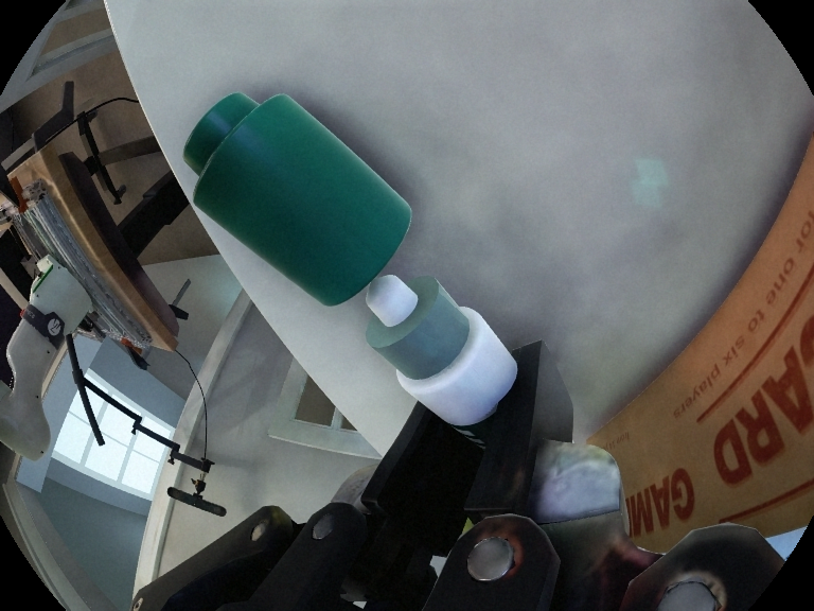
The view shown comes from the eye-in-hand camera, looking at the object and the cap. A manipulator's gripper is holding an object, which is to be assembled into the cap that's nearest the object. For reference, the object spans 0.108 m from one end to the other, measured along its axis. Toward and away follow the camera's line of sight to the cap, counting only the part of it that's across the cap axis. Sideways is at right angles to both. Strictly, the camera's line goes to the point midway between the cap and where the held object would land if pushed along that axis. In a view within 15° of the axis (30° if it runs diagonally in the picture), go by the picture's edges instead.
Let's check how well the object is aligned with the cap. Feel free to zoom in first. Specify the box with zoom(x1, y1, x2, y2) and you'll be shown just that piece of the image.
zoom(260, 140, 540, 420)
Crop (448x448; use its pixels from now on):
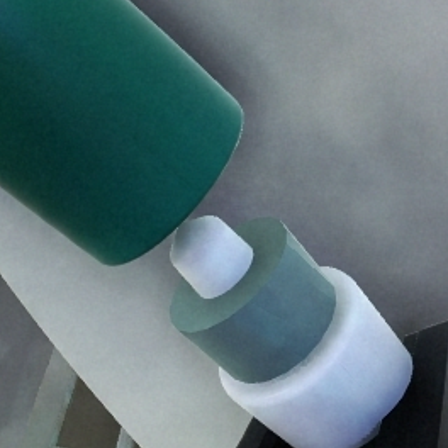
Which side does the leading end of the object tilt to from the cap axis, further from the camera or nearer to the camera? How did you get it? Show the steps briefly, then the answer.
Leading end at (178, 223)
30 mm back along its center line: (346, 393)
If it were straight, that would be at (354, 366)
The difference has a component of 13.1 px nearer to the camera
At about 6.08 px/mm, that's 13.1 / 6.08 = 2.2 mm
Its tail end leans asin(2.2 / 30) = 4° that way, so its leading end points further from the camera
=> Further
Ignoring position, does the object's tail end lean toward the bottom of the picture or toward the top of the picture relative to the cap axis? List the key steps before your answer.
Leading end at (178, 223)
30 mm back along its center line: (346, 393)
If it were straight, that would be at (354, 366)
The difference has a component of 25.8 px toward the bottom of the picture
At about 8.15 px/mm, that's 25.8 / 8.15 = 3.2 mm
Its tail end leans asin(3.2 / 30) = 6° that way, so its leading end points toward the top of the picture
=> Down
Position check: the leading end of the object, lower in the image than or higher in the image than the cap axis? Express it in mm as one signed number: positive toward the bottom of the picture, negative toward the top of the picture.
2.3
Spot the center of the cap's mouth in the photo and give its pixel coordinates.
(167, 181)
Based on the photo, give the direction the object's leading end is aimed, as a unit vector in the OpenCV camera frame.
[-0.62, -0.65, -0.45]
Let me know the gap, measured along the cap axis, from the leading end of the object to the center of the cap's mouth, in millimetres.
3.3 mm
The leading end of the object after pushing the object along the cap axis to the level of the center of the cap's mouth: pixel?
(152, 201)
